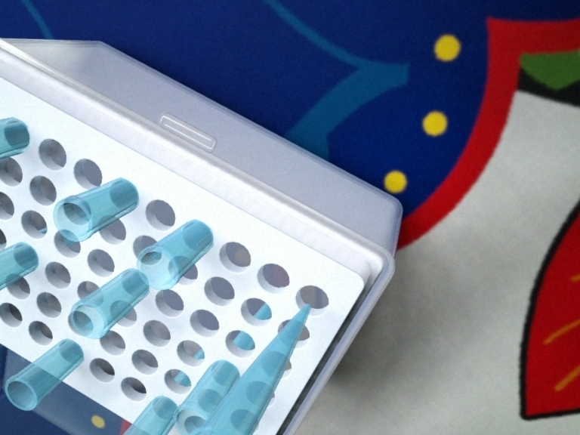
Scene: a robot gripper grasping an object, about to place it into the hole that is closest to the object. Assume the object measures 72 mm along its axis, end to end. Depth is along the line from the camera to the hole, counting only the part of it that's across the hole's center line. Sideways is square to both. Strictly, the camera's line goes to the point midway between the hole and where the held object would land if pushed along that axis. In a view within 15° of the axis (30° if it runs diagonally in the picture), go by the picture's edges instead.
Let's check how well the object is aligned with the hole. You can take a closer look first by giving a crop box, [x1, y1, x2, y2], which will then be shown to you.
[230, 240, 370, 380]
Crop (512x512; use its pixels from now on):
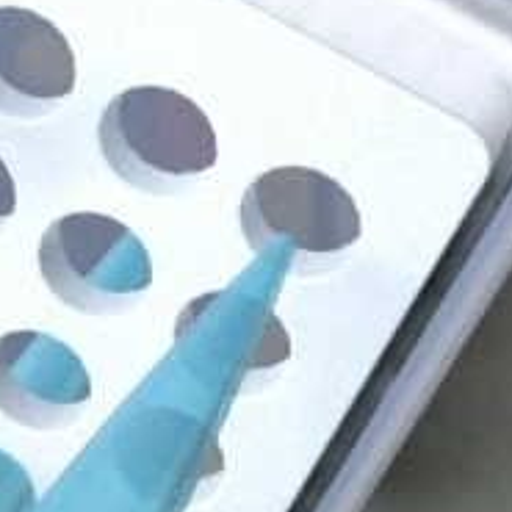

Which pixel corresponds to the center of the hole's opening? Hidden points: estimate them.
[300, 224]

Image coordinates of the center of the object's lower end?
[285, 244]

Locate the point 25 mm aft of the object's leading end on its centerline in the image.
[160, 438]

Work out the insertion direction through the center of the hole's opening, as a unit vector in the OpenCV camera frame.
[0.27, -0.31, 0.91]

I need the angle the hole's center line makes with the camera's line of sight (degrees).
30°

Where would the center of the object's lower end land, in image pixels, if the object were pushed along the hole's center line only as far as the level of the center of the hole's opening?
[294, 226]

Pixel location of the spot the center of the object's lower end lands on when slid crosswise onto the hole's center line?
[291, 241]

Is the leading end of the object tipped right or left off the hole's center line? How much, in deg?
right, 3°

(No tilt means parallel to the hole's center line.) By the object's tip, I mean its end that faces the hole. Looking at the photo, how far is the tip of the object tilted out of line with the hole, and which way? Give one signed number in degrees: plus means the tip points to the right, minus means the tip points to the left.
3°

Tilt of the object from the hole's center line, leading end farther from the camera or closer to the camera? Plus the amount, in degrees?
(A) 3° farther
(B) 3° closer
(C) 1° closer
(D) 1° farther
A

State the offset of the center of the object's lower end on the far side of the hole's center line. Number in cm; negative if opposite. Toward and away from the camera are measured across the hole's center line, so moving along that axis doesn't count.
0.04
